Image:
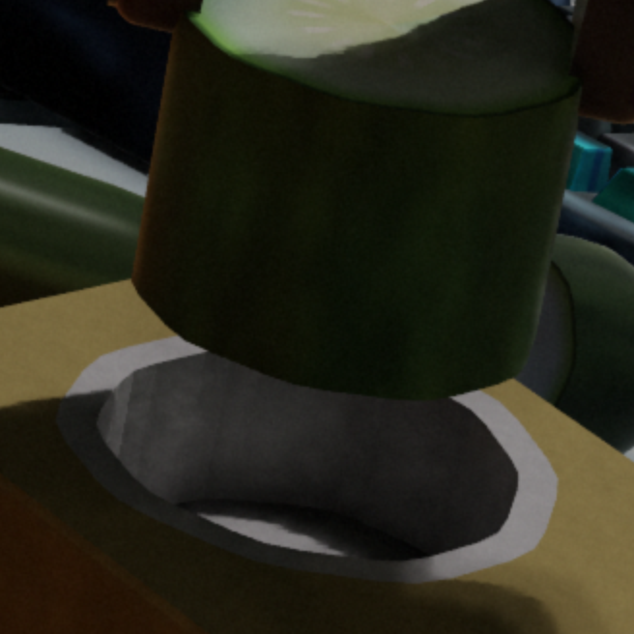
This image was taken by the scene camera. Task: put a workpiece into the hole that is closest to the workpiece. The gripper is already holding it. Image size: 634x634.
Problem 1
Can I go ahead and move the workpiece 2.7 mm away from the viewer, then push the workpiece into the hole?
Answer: Yes. It's already straight, so go ahead.
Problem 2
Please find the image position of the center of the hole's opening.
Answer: [312, 449]
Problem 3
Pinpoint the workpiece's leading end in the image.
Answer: [338, 302]
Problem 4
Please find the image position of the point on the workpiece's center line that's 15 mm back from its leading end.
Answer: [371, 121]
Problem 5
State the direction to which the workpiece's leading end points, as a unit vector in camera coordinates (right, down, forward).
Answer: [-0.15, 0.88, 0.45]
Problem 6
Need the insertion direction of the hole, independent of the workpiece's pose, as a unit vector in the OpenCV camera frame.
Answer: [-0.16, 0.87, 0.47]
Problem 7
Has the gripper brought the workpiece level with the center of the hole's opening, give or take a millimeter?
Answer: no
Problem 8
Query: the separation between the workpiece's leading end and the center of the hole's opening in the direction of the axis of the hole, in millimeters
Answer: 14.0
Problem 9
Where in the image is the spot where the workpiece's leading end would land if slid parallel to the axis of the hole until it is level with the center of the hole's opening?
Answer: [305, 465]
